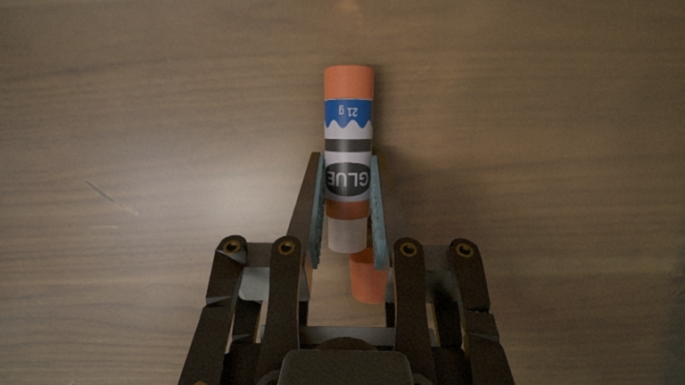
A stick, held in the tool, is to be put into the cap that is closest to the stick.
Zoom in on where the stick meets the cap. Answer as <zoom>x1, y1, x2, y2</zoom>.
<zoom>220, 80, 430, 290</zoom>
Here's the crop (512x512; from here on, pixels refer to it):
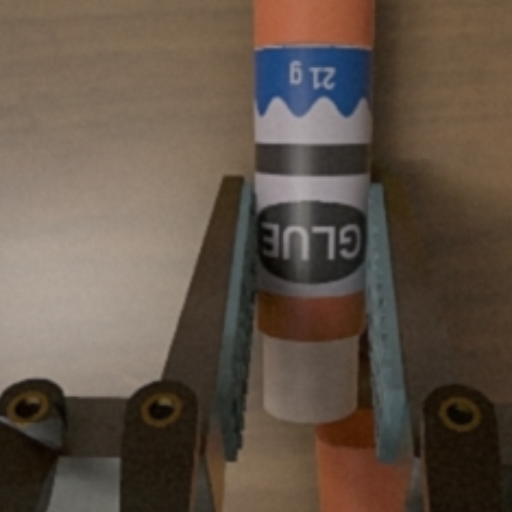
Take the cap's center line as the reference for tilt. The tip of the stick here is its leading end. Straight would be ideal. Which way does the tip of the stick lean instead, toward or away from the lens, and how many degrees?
Away from the lens, 3°
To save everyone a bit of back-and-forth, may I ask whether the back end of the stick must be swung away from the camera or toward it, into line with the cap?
Away
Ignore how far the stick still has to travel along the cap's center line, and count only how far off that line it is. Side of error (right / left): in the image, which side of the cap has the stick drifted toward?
Left
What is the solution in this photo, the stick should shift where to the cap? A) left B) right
B
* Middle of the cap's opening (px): [367, 428]
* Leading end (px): [310, 403]
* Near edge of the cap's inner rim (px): [370, 448]
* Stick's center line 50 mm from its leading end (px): [312, 201]
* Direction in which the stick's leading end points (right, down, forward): [-0.01, 0.97, 0.22]
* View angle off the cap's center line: 67°
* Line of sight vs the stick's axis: 67°
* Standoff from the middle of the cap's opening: 7 mm
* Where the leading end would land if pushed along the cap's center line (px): [312, 431]
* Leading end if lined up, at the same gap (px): [366, 400]
